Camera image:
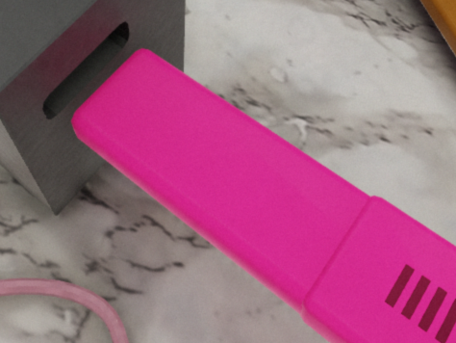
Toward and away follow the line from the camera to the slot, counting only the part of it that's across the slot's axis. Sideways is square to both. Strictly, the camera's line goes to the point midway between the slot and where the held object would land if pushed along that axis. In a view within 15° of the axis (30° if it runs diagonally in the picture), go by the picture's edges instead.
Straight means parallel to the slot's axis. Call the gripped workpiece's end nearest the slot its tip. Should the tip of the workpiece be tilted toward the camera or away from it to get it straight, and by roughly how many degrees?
Toward the camera, 6°
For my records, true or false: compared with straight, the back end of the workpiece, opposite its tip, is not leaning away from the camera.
True
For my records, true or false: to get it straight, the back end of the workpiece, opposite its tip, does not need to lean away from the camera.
False
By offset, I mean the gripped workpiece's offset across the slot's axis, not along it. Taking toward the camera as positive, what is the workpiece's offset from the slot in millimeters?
-6.2 mm
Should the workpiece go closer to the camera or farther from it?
Closer
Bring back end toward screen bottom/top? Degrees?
Toward screen bottom, 2°
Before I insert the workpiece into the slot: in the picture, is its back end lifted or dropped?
Lifted
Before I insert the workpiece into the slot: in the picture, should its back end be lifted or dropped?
Dropped
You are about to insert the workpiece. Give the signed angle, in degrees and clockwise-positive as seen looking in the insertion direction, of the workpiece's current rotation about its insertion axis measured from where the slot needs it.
+4°
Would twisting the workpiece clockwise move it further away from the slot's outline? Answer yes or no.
Yes
